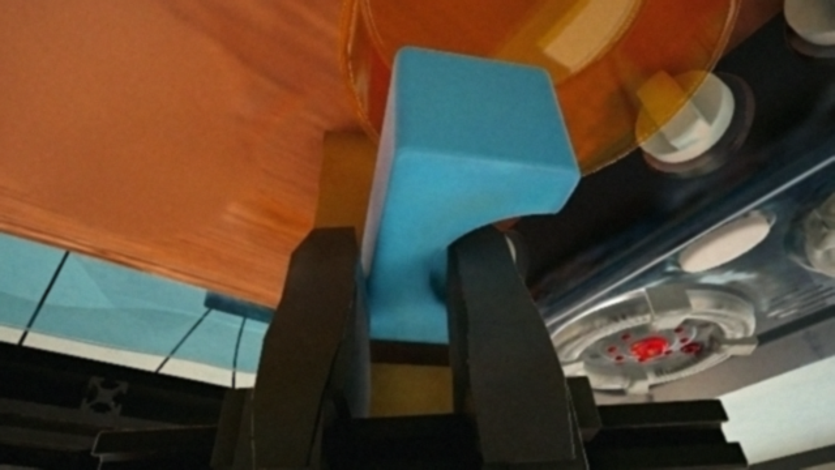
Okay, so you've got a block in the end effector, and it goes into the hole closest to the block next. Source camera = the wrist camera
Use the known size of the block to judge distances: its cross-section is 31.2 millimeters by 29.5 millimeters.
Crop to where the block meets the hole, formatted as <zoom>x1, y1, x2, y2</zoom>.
<zoom>160, 0, 590, 430</zoom>
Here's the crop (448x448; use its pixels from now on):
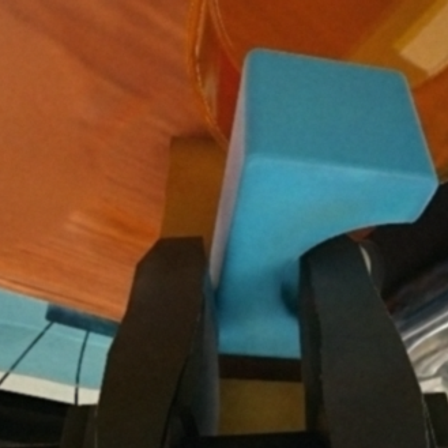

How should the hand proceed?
Shift the block 3.5 mm toward the camera. Then push it straight in.

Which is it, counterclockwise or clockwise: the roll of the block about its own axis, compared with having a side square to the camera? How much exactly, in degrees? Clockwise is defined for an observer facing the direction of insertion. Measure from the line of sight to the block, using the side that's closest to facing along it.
Counterclockwise, 18 degrees

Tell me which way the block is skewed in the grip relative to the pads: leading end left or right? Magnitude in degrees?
Left, 12 degrees
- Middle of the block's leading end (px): x=266, y=306
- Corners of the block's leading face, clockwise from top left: x=210, y=256, x=318, y=266, x=328, y=362, x=205, y=354
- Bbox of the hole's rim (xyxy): [192, 269, 326, 383]
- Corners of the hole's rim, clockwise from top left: x=198, y=269, x=314, y=279, x=326, y=383, x=192, y=377
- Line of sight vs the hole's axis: 32 degrees
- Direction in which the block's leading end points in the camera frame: [-0.19, 0.61, 0.77]
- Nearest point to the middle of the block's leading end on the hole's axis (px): x=261, y=317
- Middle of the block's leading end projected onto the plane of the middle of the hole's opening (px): x=264, y=313
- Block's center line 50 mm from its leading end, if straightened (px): x=320, y=168
